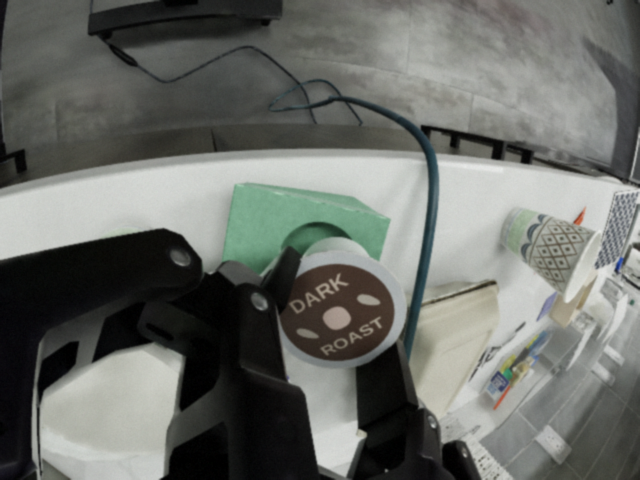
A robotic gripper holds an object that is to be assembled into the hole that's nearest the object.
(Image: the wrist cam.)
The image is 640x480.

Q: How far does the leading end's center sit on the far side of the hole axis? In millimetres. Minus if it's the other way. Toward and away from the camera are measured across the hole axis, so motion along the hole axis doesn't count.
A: 4

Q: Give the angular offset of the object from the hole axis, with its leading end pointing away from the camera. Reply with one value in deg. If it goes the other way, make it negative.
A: -3

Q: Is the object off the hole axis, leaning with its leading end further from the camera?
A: no

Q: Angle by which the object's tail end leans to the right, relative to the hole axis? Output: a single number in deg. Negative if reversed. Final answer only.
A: -6

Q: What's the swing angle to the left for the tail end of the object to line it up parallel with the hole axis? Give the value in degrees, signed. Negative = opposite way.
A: -6

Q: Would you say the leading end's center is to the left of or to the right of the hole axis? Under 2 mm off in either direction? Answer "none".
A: right

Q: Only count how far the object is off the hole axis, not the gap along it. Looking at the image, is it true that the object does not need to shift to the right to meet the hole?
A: Yes
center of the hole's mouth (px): (318, 261)
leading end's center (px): (336, 271)
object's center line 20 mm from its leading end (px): (336, 289)
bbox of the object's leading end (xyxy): [299, 236, 372, 303]
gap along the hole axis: 10 mm
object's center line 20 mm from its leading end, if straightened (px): (340, 285)
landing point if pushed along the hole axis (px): (334, 265)
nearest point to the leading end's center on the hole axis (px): (318, 266)
